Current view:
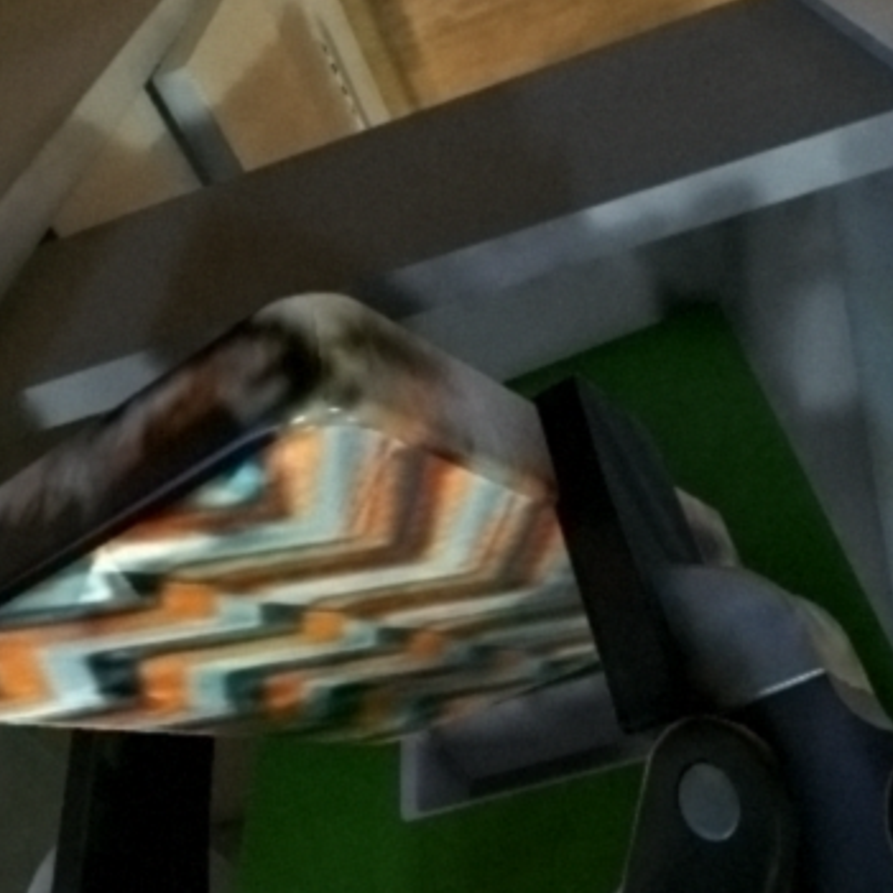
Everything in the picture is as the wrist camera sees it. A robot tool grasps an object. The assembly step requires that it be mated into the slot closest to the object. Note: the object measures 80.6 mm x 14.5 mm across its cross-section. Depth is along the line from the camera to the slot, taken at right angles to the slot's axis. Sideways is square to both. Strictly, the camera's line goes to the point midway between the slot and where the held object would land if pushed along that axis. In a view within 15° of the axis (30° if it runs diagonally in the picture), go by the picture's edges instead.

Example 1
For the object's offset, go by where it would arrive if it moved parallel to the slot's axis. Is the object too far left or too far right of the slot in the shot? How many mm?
Right, 1.4 mm

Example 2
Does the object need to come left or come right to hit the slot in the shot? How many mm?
Left, 1.4 mm

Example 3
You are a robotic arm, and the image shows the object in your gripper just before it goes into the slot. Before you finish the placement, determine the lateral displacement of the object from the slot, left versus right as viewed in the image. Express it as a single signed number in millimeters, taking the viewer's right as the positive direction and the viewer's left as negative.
+1.4 mm

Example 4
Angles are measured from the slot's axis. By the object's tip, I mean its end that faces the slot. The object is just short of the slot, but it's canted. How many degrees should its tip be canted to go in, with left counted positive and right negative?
+19.0°

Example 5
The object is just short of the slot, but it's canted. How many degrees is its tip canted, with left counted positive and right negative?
-19.0°

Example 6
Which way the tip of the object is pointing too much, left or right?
It points too much to the right.

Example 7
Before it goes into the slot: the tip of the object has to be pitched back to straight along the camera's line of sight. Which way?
Toward the lens
